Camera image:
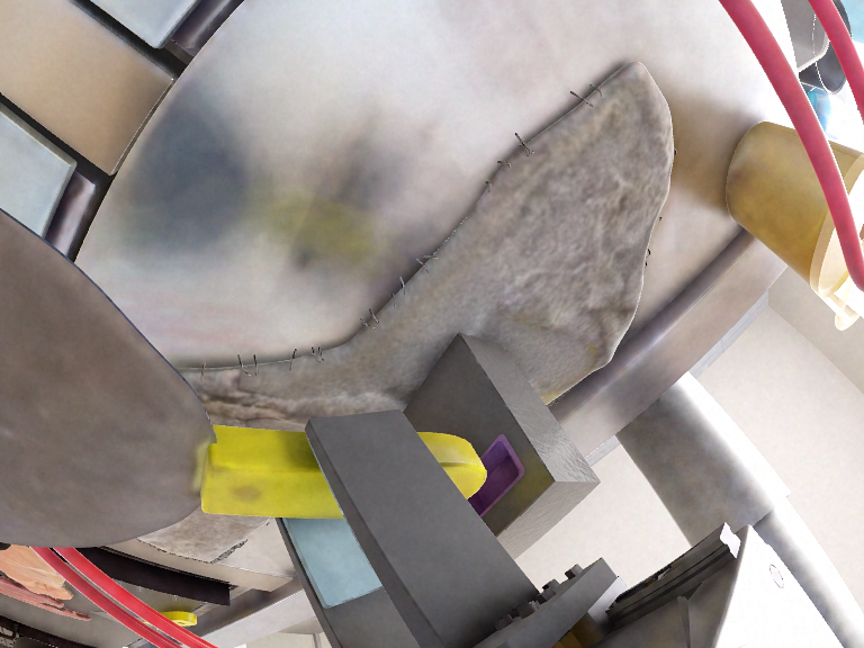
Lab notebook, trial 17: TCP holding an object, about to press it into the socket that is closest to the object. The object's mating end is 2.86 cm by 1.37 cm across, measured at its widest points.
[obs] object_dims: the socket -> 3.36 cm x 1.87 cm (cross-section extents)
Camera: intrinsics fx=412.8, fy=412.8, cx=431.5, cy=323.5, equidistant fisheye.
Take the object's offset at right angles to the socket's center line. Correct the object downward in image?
Yes

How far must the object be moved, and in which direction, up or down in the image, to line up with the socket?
3 mm down

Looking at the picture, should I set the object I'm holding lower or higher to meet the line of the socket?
lower

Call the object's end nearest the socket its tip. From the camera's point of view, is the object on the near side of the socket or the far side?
The near side.

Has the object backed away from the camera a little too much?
No

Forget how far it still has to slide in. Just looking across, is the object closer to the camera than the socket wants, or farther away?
closer

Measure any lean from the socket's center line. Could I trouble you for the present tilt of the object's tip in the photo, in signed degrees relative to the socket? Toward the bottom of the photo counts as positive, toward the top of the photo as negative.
-6°

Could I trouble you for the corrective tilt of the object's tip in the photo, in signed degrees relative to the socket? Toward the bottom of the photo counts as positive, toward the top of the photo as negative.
+6°

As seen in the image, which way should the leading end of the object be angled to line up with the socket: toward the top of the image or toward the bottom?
bottom
